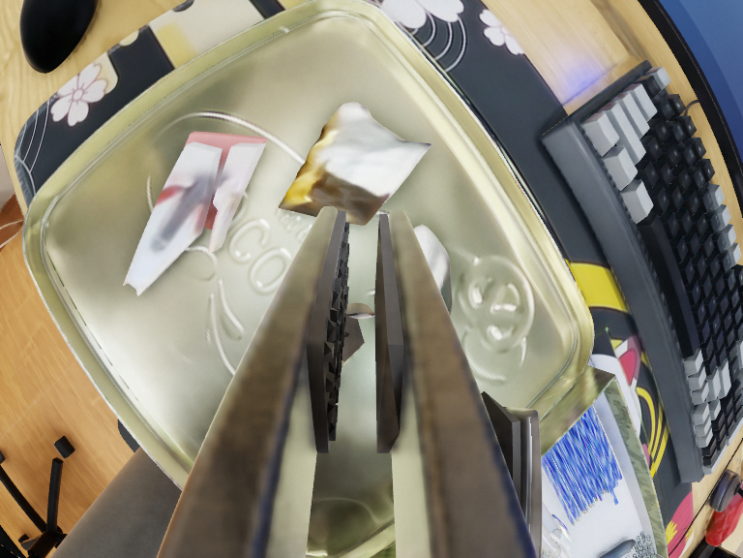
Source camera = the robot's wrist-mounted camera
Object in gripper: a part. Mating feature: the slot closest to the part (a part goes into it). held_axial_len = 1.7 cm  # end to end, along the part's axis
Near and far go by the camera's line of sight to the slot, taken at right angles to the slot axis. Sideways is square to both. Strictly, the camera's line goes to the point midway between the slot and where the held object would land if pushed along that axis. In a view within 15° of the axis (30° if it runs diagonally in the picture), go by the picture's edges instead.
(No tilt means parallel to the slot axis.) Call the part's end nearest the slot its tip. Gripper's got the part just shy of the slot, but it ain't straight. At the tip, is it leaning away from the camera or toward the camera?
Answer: Away
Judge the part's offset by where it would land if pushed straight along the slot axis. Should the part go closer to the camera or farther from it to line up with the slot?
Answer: Closer
